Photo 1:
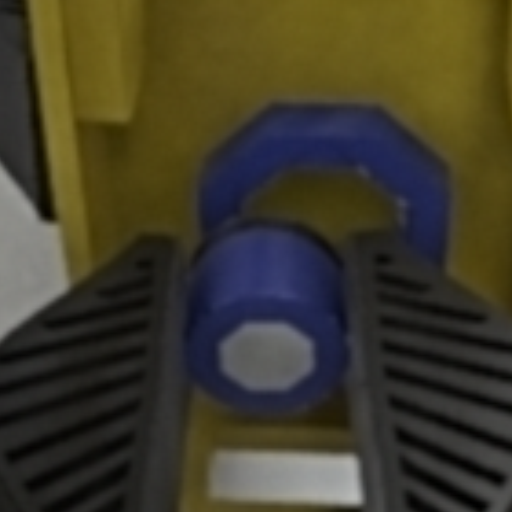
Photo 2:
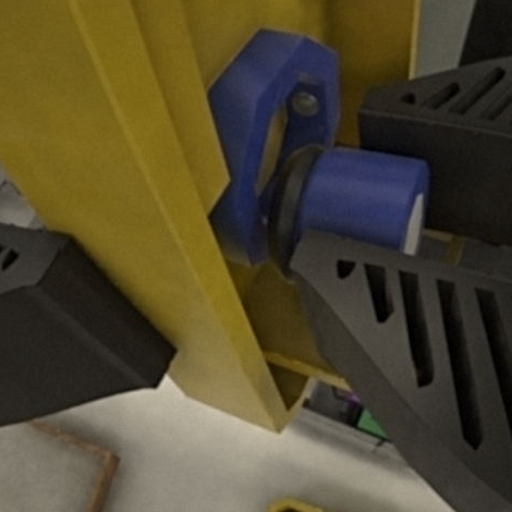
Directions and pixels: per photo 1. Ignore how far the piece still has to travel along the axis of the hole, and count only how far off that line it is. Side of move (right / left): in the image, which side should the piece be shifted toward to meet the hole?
Right

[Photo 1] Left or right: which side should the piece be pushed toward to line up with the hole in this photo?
right

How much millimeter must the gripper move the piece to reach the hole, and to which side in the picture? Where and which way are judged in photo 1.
8 mm to the right

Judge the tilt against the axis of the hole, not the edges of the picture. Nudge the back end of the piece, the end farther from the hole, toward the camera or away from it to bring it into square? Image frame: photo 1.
Away from it

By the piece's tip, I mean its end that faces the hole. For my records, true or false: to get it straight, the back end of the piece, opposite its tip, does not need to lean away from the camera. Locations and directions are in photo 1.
False

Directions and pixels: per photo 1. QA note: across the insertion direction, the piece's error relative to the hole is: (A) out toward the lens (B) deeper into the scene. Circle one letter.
B

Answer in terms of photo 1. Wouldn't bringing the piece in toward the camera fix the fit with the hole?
Yes

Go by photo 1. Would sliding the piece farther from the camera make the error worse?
Yes

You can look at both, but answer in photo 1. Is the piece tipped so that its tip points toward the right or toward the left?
Its tip points toward the left.

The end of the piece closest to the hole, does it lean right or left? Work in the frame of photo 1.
It leans left.

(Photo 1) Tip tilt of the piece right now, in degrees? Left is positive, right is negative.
+4.0°
